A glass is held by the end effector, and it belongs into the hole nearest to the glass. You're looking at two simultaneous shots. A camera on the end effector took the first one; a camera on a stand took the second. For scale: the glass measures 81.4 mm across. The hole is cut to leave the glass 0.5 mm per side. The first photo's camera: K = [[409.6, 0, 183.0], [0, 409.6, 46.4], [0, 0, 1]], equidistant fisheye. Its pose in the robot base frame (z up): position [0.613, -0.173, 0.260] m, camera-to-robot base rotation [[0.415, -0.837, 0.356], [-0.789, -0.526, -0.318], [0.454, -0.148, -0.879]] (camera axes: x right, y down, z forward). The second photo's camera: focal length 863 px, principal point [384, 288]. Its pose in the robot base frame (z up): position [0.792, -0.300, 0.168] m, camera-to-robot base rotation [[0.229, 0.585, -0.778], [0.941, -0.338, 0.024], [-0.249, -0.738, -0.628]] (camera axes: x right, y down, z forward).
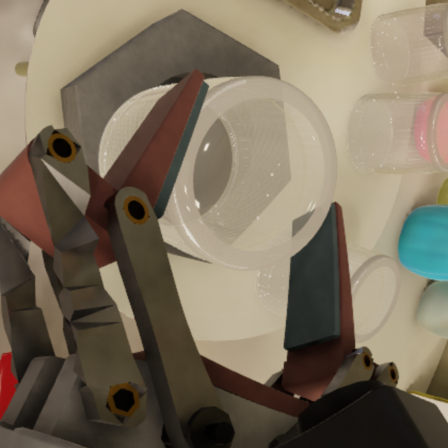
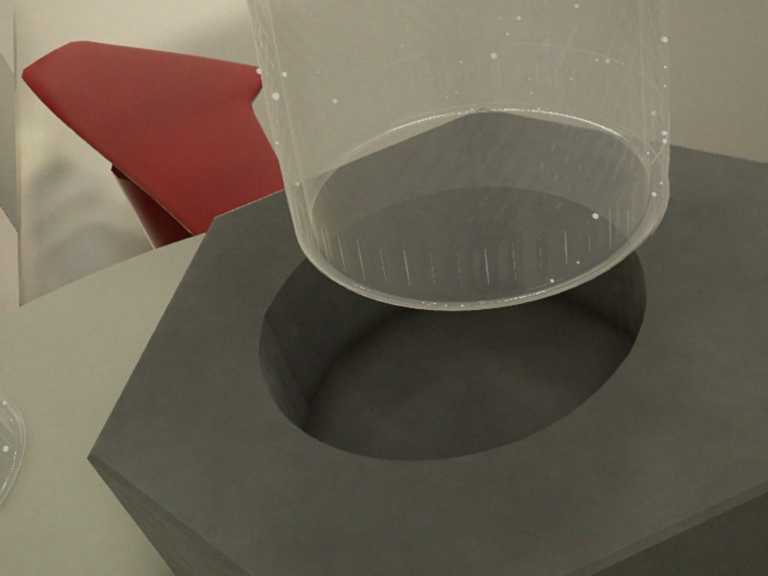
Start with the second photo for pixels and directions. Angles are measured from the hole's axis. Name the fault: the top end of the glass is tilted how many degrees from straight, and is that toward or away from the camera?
1.5 degrees away from the camera

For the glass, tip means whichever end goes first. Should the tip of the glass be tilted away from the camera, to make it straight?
Yes

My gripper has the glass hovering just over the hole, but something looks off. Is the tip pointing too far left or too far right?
Too far left.

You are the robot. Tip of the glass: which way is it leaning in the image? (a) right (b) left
b

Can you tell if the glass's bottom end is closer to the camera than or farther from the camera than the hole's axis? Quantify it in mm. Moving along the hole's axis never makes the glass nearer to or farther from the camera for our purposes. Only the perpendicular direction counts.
farther, 20.7 mm

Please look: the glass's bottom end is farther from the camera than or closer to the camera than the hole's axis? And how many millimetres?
farther, 20.7 mm

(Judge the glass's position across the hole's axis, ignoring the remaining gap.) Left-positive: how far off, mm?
-12.6 mm

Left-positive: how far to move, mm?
12.6 mm

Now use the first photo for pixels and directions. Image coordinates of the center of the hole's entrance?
[198, 141]

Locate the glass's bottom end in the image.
[171, 160]

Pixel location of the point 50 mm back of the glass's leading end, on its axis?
[211, 167]

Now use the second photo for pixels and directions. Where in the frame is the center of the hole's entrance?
[442, 302]

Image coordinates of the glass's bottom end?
[475, 193]

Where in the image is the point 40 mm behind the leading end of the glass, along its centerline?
[456, 19]

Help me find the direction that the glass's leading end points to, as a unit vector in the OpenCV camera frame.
[0.16, 0.77, 0.61]

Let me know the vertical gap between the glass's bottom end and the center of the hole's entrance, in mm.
10.6 mm

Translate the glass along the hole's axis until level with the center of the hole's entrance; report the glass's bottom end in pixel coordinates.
[484, 231]

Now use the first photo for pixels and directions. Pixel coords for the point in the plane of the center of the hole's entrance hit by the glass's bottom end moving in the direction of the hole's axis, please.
[163, 158]
